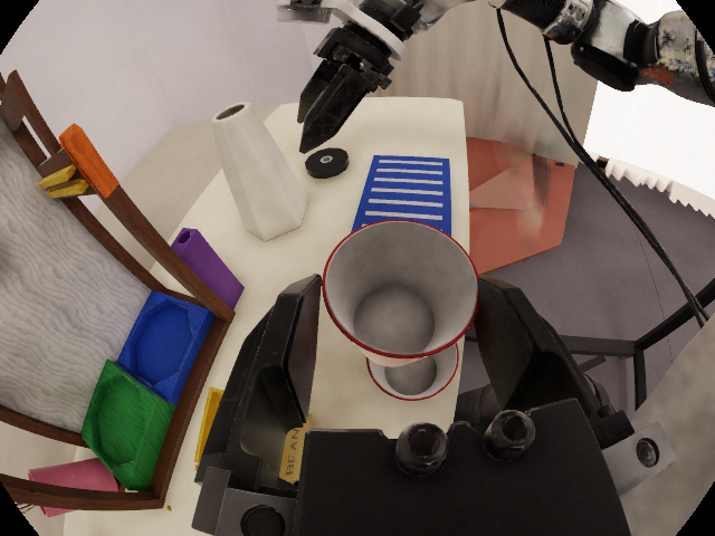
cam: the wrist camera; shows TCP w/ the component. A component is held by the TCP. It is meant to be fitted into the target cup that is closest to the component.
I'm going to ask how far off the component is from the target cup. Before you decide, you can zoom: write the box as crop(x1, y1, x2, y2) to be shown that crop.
crop(310, 210, 500, 400)
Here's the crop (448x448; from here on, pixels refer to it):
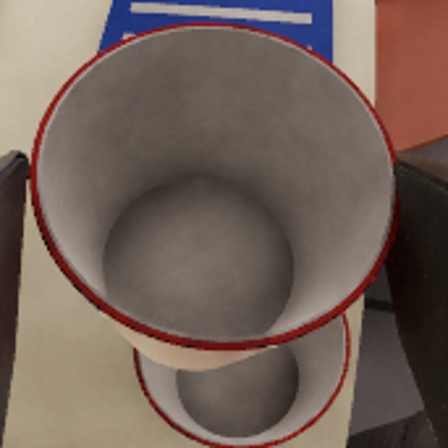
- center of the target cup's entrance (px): [242, 342]
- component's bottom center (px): [194, 288]
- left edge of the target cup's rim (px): [139, 341]
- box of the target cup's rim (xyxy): [140, 249, 342, 443]
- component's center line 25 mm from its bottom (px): [204, 237]
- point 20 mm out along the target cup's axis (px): [245, 315]
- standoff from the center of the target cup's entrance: 30 mm
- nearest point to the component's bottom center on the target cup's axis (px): [247, 299]
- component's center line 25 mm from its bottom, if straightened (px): [189, 234]
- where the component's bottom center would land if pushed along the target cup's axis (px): [197, 332]
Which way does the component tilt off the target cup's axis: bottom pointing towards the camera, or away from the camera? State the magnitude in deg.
1.0 degrees away
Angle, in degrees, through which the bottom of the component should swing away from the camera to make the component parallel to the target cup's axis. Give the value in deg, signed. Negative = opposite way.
-1.0
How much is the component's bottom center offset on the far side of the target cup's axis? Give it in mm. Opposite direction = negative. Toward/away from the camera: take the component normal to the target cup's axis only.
+3
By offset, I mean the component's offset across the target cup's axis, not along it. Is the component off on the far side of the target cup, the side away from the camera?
Yes
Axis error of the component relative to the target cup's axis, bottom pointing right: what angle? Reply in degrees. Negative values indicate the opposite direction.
-6.3
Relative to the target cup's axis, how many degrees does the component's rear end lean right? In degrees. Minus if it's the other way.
+6.3
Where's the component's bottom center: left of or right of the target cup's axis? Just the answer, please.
left
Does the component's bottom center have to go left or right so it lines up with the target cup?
right
